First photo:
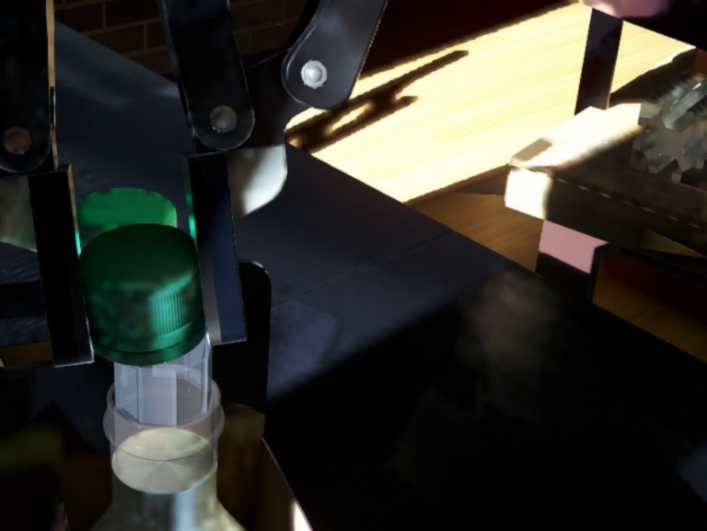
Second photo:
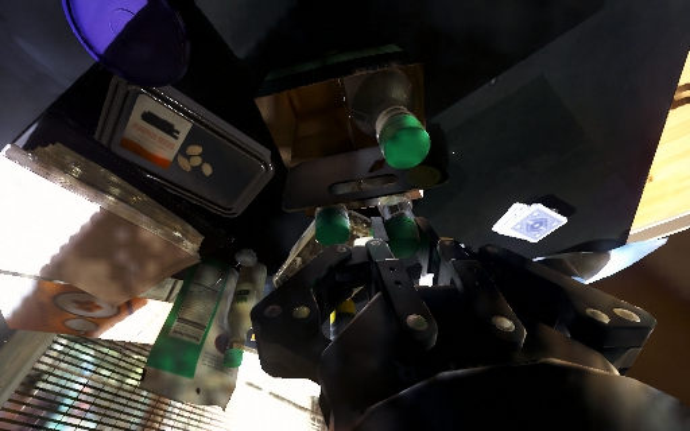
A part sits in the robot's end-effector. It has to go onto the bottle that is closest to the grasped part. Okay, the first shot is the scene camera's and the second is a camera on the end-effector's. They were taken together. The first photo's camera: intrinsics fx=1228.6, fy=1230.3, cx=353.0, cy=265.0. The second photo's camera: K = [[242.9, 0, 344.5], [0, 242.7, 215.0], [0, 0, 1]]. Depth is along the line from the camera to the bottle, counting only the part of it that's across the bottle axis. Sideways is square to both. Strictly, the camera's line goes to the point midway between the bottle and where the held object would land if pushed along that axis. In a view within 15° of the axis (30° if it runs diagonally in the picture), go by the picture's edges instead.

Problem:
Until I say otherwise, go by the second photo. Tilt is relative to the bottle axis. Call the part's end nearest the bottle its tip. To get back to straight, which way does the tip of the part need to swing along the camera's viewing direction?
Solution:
Away from the camera
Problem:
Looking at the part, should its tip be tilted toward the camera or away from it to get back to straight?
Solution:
away
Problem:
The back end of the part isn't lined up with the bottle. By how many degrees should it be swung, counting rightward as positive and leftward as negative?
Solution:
+7°
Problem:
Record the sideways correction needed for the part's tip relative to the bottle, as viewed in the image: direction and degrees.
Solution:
Left, 7°
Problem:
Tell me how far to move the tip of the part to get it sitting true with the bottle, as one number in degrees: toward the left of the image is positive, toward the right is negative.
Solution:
7°
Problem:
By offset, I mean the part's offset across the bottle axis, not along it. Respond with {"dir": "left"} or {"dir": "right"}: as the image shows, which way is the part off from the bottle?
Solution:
{"dir": "left"}
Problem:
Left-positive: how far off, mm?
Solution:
3.1 mm
